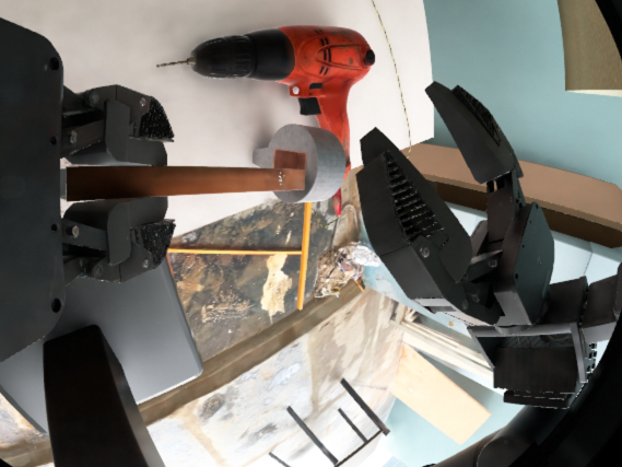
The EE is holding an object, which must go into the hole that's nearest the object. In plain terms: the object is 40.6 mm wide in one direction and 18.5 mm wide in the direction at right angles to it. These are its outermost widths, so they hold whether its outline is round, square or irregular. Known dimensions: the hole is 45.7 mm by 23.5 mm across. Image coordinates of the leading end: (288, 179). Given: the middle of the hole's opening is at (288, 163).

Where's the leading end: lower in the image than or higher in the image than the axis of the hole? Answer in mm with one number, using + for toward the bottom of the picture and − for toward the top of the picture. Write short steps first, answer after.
Leading end at (288, 179), hole at (288, 163)
Gap along the axis ≈ 6.4 mm
Pushed straight in, it lands at (293, 179)
Its miss has a component of 15.6 px toward the bottom of the picture
Scale that way ≈ 1.03 px/mm
Offset = 15.6 / 1.03 = 15.1 mm
Final answer: 15.1
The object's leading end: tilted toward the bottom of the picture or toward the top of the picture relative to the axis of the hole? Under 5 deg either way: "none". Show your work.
Leading end at (288, 179)
50 mm back along its center line: (249, 179)
If it were straight, that would be at (243, 179)
The difference has a component of 0.4 px toward the top of the picture
At about 1.19 px/mm, that's 0.4 / 1.19 = 0.3 mm
Its back end leans asin(0.3 / 50) = 0° that way
Final answer: none
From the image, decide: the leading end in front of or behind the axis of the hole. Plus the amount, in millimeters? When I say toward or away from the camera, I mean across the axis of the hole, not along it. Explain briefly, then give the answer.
Leading end at (288, 179), hole at (288, 163)
Gap along the axis ≈ 6.4 mm
Pushed straight in, it lands at (293, 179)
Its miss has a component of 4.6 px toward the viewer
Scale that way ≈ 0.68 px/mm
Offset = 4.6 / 0.68 = 6.8 mm
Final answer: 6.8 mm in front
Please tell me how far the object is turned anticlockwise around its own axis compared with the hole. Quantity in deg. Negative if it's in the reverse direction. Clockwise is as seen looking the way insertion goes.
8
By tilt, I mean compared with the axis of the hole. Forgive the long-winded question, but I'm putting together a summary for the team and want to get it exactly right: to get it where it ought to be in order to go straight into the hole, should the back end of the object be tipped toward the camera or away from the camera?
Away
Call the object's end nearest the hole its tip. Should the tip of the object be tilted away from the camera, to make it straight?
No
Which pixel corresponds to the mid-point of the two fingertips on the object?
(161, 180)
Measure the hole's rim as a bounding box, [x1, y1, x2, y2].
[273, 149, 306, 179]
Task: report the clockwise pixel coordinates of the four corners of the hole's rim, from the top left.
(275, 149), (306, 153), (303, 179), (273, 171)
